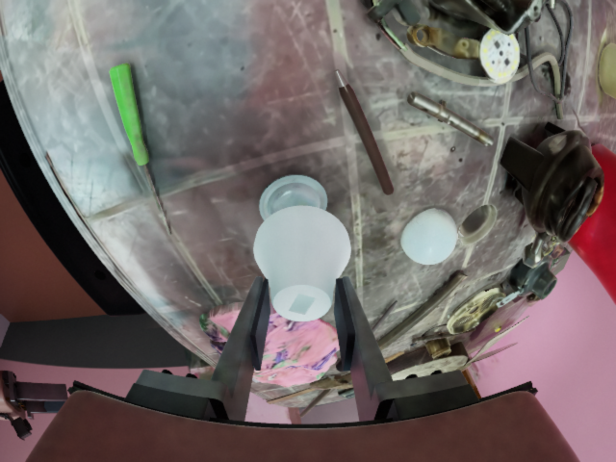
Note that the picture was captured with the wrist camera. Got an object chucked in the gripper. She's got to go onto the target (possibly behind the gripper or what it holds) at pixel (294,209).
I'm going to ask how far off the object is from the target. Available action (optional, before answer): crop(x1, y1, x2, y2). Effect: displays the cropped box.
crop(220, 160, 400, 340)
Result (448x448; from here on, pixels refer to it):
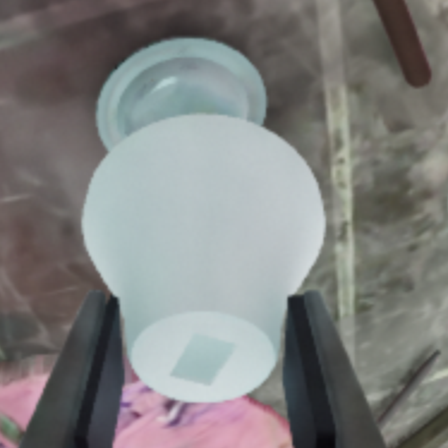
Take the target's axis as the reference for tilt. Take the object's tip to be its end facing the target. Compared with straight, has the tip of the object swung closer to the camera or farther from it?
farther
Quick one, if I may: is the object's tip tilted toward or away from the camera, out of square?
Away
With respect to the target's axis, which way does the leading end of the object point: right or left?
right
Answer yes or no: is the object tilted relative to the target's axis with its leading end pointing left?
no
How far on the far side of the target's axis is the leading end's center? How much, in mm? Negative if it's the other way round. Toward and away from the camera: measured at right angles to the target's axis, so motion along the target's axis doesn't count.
0.6
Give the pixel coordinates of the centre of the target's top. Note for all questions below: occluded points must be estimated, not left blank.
[185, 124]
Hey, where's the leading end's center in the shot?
[203, 213]
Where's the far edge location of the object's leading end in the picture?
[221, 295]
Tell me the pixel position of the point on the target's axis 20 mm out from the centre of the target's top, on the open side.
[196, 168]
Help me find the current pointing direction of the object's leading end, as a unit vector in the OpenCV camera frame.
[-0.01, -0.57, 0.82]
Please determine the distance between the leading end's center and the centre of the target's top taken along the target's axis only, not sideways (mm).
36.6
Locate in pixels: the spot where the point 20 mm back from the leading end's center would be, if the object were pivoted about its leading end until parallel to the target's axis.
[218, 273]
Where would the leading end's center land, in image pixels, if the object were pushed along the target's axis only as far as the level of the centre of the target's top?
[182, 127]
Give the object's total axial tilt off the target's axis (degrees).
11.2
